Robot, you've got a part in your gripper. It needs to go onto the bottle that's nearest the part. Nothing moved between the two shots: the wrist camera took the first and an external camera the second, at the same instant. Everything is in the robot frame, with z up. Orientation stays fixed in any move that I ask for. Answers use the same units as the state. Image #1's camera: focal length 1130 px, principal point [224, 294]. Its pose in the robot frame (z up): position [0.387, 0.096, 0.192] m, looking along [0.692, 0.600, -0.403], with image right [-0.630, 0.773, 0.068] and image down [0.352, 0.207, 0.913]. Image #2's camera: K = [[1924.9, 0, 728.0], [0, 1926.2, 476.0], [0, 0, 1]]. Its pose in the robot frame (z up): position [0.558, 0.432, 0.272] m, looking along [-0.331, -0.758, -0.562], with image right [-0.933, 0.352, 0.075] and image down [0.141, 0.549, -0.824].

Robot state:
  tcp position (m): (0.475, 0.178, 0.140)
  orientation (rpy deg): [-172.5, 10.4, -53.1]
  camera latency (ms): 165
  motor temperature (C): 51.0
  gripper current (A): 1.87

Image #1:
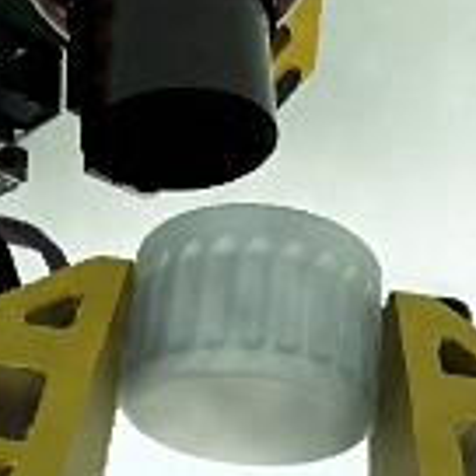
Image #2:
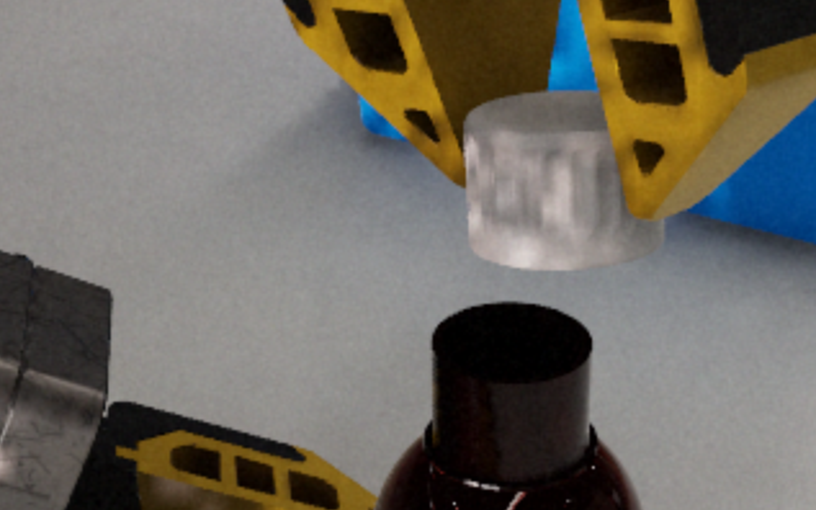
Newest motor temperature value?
51.0 C

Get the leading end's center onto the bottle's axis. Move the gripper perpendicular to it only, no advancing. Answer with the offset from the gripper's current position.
(0.007, -0.005, 0.000)
